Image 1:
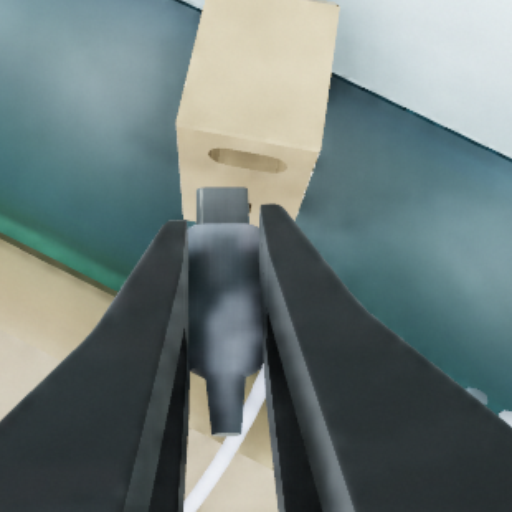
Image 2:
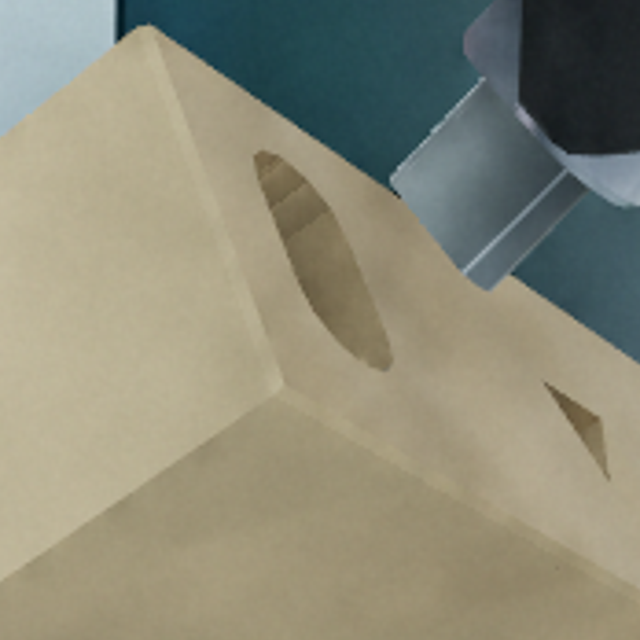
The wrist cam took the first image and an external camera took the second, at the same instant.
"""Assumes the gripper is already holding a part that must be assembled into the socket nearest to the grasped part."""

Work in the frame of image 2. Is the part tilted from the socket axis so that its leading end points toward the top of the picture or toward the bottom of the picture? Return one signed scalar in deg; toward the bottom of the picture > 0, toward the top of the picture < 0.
12
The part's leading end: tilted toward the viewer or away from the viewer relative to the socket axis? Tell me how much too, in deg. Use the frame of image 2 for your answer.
4° toward
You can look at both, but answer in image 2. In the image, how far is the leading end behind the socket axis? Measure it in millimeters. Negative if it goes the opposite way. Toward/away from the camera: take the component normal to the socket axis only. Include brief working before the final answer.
Image 2: leading end at [439, 234], socket at [323, 258]
Image 1: leading end at [222, 190], socket at [247, 160]
Let g be the gap along the axis, d the offset away from image 2's camera, and s the offset downward in image 2
s ≈ 2.1 mm
In image 2 it looks 4.8 mm out along the axis: 0.95 g + 0.31 d = 4.8
In image 1 it looks -3.1 mm across the axis (right is positive): 0.63 d - 0.78 s = -3.1
Solving: g = 5.8 mm, d = -2.3 mm
Final answer: -2.3
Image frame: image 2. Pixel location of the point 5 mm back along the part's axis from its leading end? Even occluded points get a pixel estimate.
[518, 151]
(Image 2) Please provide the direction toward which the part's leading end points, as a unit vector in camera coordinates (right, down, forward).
[-0.58, 0.69, 0.43]
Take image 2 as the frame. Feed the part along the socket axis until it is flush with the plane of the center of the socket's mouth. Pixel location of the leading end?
[337, 304]
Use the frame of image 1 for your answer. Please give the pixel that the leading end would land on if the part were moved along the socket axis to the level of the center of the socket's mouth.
[228, 156]
